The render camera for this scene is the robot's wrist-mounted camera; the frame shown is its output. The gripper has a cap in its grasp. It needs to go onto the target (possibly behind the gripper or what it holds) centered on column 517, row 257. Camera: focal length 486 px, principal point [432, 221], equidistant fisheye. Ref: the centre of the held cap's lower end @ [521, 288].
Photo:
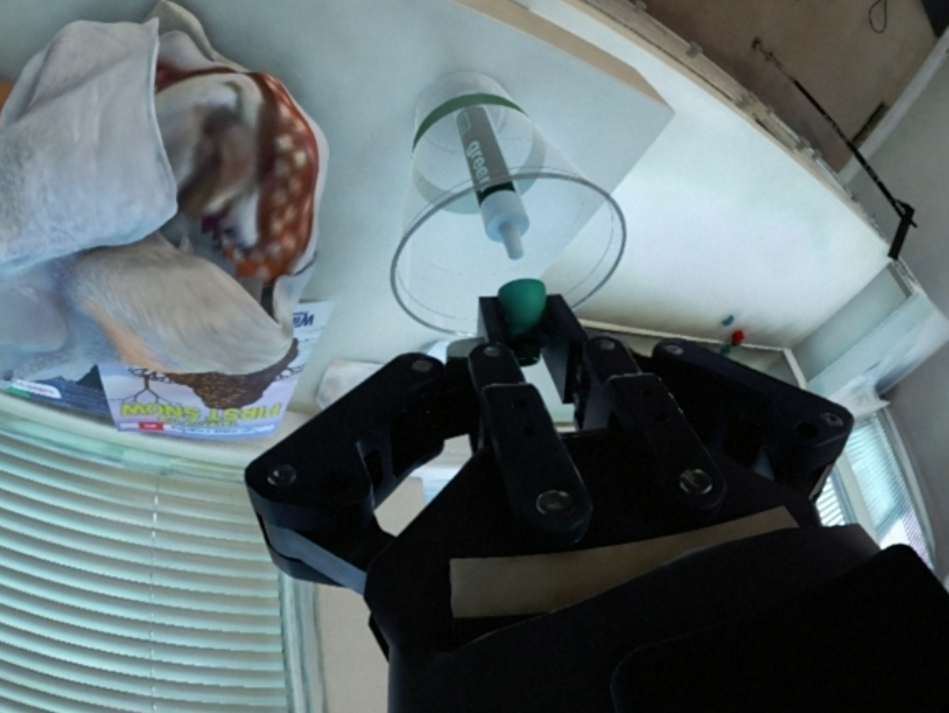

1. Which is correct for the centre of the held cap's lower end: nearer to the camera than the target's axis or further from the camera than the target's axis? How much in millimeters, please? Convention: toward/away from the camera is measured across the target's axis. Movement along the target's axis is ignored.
1.0 mm further

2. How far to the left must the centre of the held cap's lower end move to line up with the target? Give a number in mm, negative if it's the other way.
-2.1

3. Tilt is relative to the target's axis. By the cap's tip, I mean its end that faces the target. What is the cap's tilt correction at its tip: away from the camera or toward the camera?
The tip needs 7° away from the camera.

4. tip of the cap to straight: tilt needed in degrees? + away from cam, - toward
+7°
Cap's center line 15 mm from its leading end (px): [523, 327]
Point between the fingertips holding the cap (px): [518, 320]
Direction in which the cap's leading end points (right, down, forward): [0.03, -0.81, 0.58]
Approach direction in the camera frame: [-0.13, -0.69, 0.71]
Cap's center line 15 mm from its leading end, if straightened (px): [531, 323]
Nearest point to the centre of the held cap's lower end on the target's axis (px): [526, 285]
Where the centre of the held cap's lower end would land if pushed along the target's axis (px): [512, 261]
